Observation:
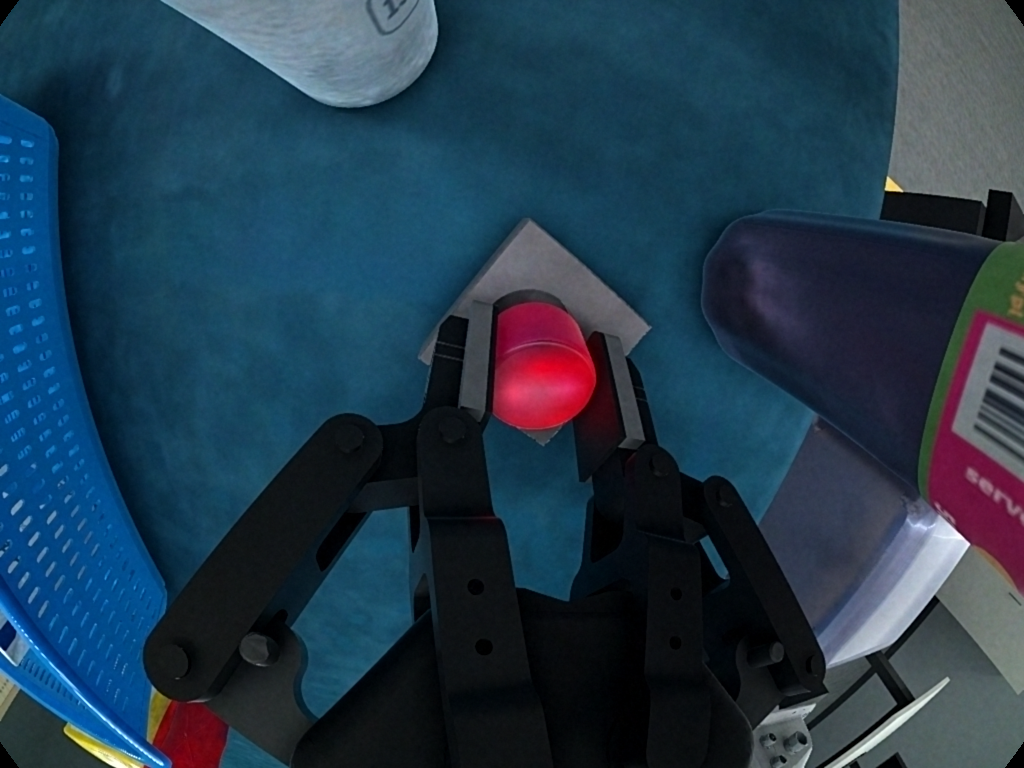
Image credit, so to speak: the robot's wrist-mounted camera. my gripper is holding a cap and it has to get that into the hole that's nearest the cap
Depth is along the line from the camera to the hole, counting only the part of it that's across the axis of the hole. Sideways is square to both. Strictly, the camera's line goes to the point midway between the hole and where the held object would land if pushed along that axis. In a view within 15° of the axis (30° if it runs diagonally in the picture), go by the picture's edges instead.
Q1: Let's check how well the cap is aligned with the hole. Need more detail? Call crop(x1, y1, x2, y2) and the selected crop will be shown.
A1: crop(440, 220, 640, 420)
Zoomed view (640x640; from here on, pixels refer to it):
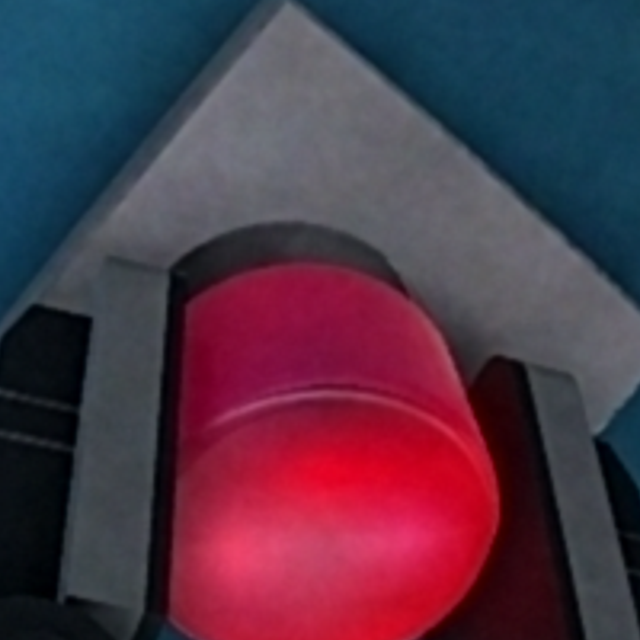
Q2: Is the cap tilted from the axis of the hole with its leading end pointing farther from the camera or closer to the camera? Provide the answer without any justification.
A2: Closer
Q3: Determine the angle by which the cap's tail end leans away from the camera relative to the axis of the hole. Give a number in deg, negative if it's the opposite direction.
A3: 14
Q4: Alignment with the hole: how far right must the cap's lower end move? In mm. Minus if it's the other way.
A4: 0
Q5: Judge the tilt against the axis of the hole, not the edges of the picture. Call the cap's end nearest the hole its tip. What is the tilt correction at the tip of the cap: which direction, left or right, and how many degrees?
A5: Left, 7°
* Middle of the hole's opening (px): (282, 383)
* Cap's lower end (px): (294, 412)
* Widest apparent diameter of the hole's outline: 327 px
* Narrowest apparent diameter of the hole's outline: 310 px
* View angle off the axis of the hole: 18 deg
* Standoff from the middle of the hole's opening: 10 mm
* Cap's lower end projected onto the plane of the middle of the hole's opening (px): (281, 383)
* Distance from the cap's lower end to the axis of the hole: 0 mm
